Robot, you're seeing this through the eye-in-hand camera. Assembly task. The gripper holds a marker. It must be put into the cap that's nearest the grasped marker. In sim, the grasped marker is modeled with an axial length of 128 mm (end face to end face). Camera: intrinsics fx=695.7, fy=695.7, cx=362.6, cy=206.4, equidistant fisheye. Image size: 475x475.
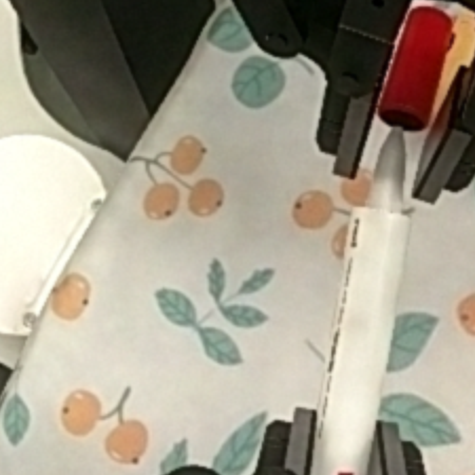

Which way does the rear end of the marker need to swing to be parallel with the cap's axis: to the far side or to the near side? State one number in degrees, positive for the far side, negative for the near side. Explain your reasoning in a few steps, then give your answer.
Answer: If it were straight, the marker would be seen about 66° from end-on
It's seen about 77° from end-on
Its rear end leans 77 - 66 = 11° to the far side, so its leading end points to the near side
=> -11
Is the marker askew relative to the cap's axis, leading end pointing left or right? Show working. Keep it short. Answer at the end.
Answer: Leading end at (397, 127)
50 mm back along its center line: (368, 295)
If it were straight, that would be at (351, 288)
The difference has a component of 18.5 px right
At about 3.56 px/mm, that's 18.5 / 3.56 = 5.2 mm
Its rear end leans asin(5.2 / 50) = 6° that way, so its leading end points left
=> left
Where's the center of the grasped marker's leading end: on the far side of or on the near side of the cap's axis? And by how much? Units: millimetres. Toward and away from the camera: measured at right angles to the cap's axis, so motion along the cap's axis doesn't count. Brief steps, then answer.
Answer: Leading end at (397, 127), cap at (401, 121)
Gap along the axis ≈ 2.5 mm
Pushed straight in, it lands at (399, 119)
Its miss has a component of 0.7 px to the near side
Scale that way ≈ 1.37 px/mm
Offset = 0.7 / 1.37 = 0.5 mm
=> 0.5 mm to the near side
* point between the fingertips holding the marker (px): (339, 453)
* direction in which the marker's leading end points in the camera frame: [0.17, -0.98, 0.11]
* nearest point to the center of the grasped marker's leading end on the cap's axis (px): (399, 128)
